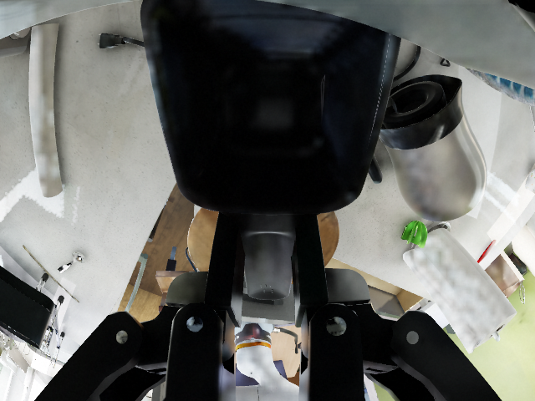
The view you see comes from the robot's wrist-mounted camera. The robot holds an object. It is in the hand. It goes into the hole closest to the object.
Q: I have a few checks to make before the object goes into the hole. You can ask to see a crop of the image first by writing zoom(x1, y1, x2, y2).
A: zoom(200, 170, 410, 380)
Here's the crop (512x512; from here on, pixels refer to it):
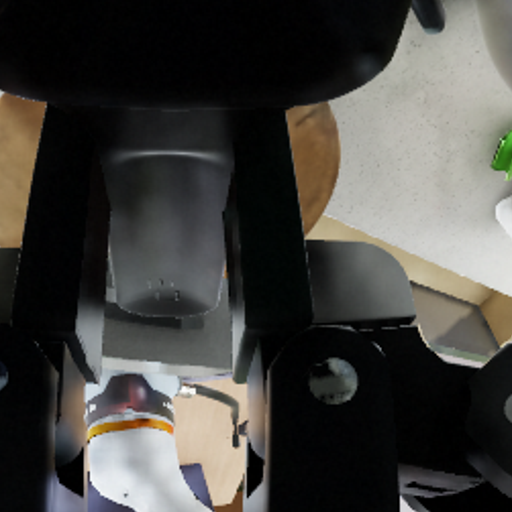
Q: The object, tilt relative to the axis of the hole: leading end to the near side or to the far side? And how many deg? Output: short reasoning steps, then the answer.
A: Leading end at (166, 311)
50 mm back along its center line: (169, 247)
If it were straight, that would be at (271, 262)
The difference has a component of 73.4 px to the near side
At about 4.53 px/mm, that's 73.4 / 4.53 = 16.2 mm
Its tail end leans asin(16.2 / 50) = 19° that way, so its leading end points to the far side
Answer: far side, 19 degrees
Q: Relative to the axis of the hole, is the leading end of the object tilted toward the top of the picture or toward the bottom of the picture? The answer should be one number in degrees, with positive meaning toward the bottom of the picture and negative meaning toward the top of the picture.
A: 13
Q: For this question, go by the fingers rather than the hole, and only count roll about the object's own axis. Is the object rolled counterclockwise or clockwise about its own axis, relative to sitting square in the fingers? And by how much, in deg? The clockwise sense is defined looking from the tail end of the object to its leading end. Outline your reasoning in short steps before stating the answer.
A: Across its leading end, its midline runs from (143, 310) to (190, 311)
Square in the fingers, that would run from (143, 311) to (190, 311)
So it's rolled about 1° clockwise
Answer: clockwise, 1 degree
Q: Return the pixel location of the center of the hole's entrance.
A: (154, 310)
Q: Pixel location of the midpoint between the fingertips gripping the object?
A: (168, 122)
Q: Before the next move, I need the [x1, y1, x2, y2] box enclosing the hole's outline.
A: [100, 286, 205, 331]
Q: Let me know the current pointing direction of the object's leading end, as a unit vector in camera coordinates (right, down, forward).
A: [-0.01, 0.59, 0.81]
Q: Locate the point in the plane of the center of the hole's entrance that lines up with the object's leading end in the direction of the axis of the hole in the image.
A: (156, 315)
